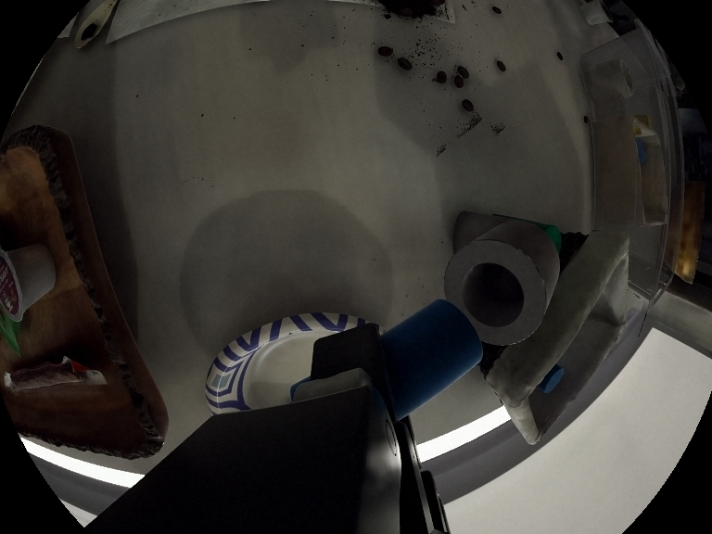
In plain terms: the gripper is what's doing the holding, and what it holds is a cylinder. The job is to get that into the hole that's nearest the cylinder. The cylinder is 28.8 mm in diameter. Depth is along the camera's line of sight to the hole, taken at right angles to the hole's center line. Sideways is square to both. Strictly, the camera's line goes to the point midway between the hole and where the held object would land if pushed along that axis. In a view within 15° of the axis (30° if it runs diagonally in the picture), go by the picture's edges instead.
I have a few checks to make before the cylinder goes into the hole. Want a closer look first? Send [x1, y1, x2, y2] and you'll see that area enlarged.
[330, 210, 570, 450]
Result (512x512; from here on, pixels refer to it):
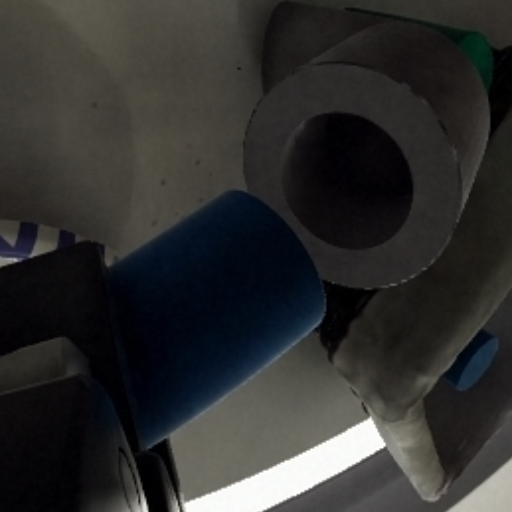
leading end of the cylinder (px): (269, 258)
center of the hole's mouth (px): (343, 183)
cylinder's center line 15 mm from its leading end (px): (201, 308)
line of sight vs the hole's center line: 33 degrees
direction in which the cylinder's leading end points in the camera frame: [0.86, -0.47, 0.20]
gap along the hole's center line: 33.9 mm
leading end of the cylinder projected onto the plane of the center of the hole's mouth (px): (343, 181)

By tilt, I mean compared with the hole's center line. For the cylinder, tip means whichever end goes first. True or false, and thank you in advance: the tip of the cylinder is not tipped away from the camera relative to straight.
True

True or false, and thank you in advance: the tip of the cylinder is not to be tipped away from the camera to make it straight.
False
